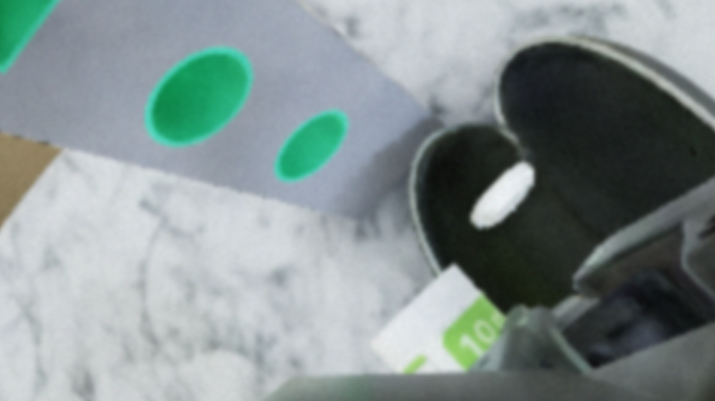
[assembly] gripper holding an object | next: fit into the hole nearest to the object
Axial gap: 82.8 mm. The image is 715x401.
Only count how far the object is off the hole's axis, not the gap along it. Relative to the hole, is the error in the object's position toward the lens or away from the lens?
Away from the lens
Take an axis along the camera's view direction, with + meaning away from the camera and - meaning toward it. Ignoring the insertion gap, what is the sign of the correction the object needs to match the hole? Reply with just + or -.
-
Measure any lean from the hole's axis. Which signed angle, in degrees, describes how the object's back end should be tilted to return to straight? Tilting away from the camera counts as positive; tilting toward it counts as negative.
-12°
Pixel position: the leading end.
[412, 303]
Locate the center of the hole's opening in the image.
[201, 98]
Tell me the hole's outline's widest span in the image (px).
110 px
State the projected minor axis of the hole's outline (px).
69 px
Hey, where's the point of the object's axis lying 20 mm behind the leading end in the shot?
[468, 363]
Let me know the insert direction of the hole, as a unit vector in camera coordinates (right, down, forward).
[-0.68, -0.68, 0.28]
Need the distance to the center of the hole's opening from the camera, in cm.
20.5 cm
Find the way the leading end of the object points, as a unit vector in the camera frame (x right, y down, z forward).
[-0.69, -0.72, 0.08]
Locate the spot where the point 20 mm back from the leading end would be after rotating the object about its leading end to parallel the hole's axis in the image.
[468, 362]
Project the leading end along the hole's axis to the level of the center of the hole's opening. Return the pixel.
[213, 95]
